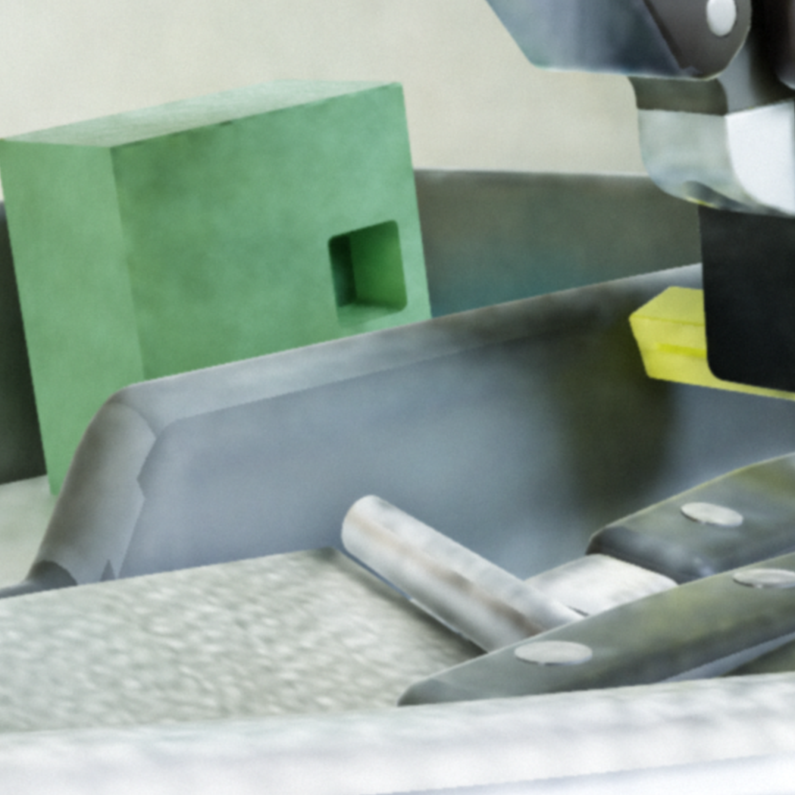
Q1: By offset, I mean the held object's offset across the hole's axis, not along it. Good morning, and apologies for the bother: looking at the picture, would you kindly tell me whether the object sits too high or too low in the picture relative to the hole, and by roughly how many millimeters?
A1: Too low, by 3 mm
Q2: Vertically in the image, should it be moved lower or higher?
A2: Higher
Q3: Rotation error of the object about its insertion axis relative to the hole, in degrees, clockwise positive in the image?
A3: -14
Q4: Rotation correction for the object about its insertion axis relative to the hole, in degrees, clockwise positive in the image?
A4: +14
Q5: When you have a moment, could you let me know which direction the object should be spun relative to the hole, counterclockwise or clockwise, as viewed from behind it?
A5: Clockwise
